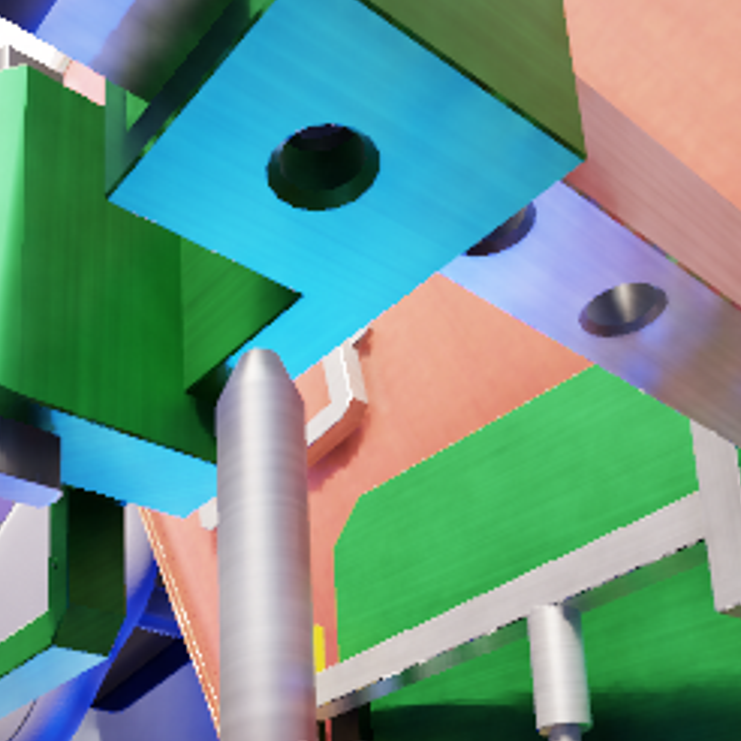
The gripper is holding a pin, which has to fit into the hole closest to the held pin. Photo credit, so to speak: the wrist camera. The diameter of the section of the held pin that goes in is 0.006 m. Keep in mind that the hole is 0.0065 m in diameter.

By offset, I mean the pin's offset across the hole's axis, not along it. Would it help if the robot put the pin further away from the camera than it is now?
Yes

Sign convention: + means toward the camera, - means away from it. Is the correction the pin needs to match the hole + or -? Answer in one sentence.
The correction is -.

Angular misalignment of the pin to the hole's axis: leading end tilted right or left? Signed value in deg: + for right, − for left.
+1

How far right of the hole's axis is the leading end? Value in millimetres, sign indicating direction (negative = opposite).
-5.3

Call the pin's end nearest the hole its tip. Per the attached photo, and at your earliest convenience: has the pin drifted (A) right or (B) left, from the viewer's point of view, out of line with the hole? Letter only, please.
B

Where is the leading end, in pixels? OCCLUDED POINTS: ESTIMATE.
(259, 357)

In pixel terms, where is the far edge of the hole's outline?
(323, 201)

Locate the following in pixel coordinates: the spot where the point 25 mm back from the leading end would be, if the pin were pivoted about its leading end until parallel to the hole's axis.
(278, 708)

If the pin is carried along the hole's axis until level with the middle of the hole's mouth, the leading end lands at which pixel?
(248, 143)
